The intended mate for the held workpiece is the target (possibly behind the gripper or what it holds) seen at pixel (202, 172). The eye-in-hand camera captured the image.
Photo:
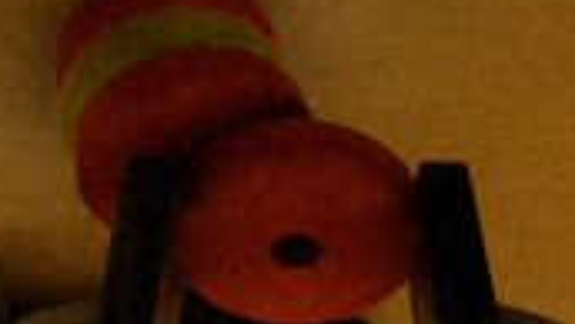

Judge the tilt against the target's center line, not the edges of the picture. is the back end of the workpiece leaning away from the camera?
no
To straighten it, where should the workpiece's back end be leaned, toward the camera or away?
It should be leaned away from the camera.
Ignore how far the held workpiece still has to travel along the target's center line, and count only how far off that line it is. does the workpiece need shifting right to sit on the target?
no
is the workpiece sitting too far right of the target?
yes
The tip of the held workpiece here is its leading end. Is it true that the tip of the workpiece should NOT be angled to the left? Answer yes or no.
no
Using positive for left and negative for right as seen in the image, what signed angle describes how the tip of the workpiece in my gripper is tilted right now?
-14°
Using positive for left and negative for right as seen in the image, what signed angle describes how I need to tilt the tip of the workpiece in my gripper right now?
14°
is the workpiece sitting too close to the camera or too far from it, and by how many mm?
too far from the camera, 5.3 mm
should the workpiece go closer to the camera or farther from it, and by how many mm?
closer to the camera, 5.3 mm
